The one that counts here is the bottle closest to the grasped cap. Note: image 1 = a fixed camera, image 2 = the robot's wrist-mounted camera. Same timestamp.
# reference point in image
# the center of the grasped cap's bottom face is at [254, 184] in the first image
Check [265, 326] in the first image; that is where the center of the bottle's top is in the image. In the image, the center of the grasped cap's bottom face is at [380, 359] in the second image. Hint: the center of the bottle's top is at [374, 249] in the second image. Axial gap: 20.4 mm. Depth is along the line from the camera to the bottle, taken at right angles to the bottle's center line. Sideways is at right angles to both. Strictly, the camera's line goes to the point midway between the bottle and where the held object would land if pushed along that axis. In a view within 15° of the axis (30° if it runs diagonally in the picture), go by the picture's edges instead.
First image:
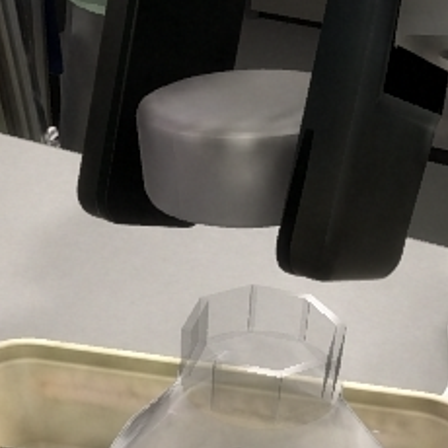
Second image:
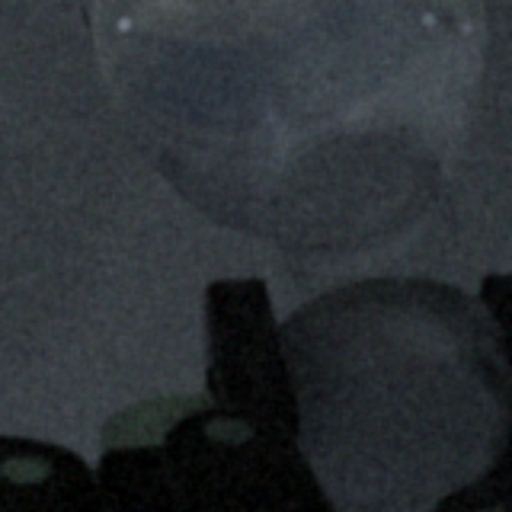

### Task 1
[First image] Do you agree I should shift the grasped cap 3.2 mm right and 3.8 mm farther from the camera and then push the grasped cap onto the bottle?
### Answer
Not yet. That move goes the wrong way. Swing the grasped cap's back end 6.5 degrees right, pivoting on its leading end. Move the grasped cap 3.2 mm right and 3.8 mm closer to the camera. Then guide it straight on.
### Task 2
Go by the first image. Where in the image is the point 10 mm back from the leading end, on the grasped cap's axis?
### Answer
[251, 113]
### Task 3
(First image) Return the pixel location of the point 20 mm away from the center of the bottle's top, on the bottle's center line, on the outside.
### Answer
[277, 201]
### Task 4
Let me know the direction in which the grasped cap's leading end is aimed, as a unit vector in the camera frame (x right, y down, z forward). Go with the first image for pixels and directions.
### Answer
[0.03, 0.86, 0.52]
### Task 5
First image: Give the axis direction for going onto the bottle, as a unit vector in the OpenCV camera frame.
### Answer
[-0.08, 0.84, 0.53]
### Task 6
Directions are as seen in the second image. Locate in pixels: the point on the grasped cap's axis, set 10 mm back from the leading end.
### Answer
[392, 426]
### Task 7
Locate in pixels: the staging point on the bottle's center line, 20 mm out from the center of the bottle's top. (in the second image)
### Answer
[416, 360]
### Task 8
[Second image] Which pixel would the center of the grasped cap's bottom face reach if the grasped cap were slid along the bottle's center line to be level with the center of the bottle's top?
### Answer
[340, 244]
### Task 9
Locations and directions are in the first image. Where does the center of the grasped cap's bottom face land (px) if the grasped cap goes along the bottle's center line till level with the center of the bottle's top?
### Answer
[245, 311]
